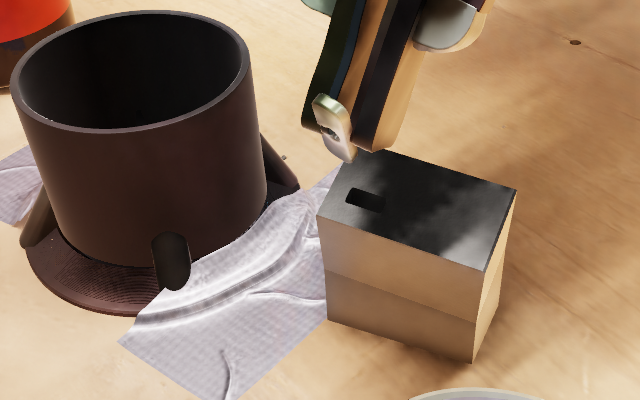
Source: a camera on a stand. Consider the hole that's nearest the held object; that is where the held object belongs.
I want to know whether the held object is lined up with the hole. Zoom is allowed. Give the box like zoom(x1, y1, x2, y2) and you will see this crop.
zoom(190, 40, 510, 360)
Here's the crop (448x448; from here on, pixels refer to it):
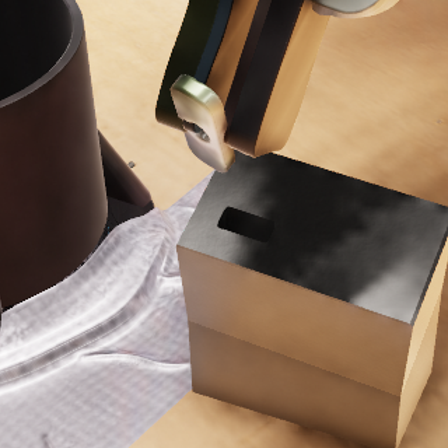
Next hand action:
Swing the held object's rear end 4° right and 11° away from the camera, pivoting on its leading end. Twist it 14° counterclockwise, as seen from its rear end. Move the held object 5.0 mm right and 7.7 mm away from the camera. Then guide it straight in.
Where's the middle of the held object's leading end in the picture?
(214, 160)
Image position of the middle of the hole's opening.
(246, 224)
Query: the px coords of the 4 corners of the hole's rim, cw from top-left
(226, 205), (277, 222), (266, 243), (215, 226)
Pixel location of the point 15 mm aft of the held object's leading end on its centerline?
(203, 122)
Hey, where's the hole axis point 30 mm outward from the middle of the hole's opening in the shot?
(240, 134)
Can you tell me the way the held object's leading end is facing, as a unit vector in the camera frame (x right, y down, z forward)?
[0.14, 0.36, 0.92]
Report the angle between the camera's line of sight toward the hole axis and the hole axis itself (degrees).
33
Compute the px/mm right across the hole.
5.0
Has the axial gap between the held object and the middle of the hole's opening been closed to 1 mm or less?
no
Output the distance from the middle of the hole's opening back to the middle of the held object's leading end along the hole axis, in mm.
33.4
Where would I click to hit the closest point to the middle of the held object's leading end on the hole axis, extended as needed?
(239, 123)
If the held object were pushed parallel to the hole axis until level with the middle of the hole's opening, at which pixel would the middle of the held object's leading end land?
(223, 259)
